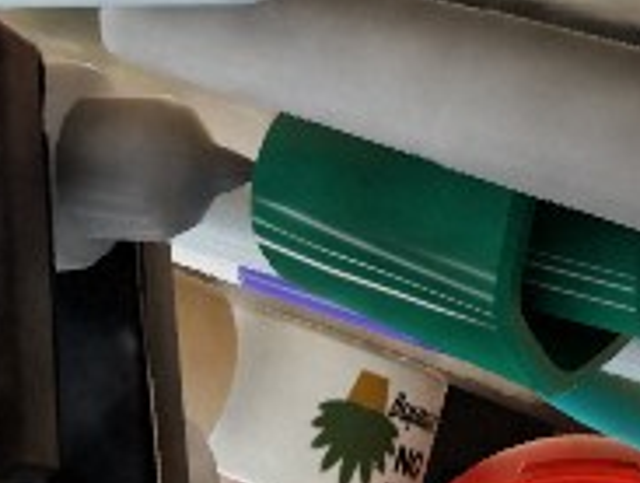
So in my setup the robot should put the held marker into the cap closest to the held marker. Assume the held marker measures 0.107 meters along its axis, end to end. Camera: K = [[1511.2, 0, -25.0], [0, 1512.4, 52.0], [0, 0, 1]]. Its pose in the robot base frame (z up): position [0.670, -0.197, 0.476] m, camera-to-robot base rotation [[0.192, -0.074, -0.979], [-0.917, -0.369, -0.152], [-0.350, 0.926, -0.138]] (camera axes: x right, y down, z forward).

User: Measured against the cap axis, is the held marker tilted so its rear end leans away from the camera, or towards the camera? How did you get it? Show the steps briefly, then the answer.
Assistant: Leading end at (260, 171)
10 mm back along its center line: (146, 169)
If it were straight, that would be at (168, 150)
The difference has a component of 23.1 px towards the camera
At about 8.56 px/mm, that's 23.1 / 8.56 = 2.7 mm
Its rear end leans asin(2.7 / 10) = 16° that way, so its leading end points away from the camera
Answer: towards
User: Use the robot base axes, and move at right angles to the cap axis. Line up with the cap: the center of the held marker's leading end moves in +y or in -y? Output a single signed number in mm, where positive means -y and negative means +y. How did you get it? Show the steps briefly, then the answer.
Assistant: Move down in the image ≈ -0.1 mm, along [-0.08, -0.15, 0.98]
Move away from the camera ≈ -0.2 mm, along [-0.47, -0.86, -0.17]
y: -0.1 × -0.15 + -0.2 × -0.86 = 0.2 mm
Answer: -0.2
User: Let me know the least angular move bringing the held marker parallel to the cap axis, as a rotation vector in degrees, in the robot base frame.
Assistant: [-6, -12, 14]
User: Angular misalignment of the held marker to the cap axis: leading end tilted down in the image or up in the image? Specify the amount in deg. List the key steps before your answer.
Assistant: Leading end at (260, 171)
10 mm back along its center line: (146, 169)
If it were straight, that would be at (168, 150)
The difference has a component of 22.9 px down in the image
At about 12.2 px/mm, that's 22.9 / 12.2 = 1.9 mm
Its rear end leans asin(1.9 / 10) = 11° that way, so its leading end points up in the image
Answer: up, 11 degrees
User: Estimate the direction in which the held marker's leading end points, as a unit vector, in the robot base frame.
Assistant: [0.72, -0.66, -0.24]
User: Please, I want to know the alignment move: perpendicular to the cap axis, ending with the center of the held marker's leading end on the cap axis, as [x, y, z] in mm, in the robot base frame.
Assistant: [0.1, 0.2, 0.0]
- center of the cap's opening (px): (319, 183)
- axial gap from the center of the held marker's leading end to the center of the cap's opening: 6.0 mm
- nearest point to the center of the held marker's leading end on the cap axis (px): (258, 169)
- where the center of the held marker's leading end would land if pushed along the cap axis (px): (321, 184)
